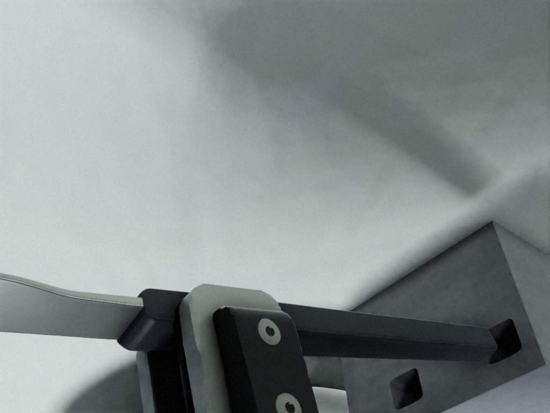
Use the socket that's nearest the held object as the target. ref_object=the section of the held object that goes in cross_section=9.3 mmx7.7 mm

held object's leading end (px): [483, 345]
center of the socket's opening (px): [499, 342]
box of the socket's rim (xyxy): [477, 317, 523, 366]
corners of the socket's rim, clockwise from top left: [477, 334], [511, 317], [523, 349], [488, 366]
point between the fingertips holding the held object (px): [206, 319]
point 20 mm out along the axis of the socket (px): [458, 323]
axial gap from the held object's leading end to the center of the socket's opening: 6 mm
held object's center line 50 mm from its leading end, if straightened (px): [365, 294]
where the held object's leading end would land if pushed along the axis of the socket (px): [495, 350]
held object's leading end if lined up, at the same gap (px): [487, 336]
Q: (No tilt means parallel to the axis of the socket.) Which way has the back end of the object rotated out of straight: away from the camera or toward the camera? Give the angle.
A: Toward the camera, 6°
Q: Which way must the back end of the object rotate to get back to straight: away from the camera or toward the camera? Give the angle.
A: Away from the camera, 6°
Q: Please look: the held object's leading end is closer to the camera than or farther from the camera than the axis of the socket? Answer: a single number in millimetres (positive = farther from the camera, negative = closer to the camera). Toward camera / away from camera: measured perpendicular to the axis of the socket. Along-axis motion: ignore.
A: 0
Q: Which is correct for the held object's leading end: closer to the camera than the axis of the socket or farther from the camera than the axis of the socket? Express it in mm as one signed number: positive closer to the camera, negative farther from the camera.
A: 0
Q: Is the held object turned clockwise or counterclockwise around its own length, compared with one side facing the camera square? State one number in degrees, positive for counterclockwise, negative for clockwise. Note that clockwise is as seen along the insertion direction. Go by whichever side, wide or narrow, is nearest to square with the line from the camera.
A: 35
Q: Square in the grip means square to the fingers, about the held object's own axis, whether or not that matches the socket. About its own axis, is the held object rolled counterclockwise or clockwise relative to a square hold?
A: counterclockwise
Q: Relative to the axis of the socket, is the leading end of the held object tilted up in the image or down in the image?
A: up
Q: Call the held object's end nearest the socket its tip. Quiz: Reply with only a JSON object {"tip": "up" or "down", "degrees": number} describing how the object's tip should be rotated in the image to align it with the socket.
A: {"tip": "down", "degrees": 11}
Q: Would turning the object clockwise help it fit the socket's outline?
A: Yes.
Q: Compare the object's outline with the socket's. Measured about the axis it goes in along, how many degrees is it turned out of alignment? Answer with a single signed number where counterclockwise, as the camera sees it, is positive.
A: +7 degrees
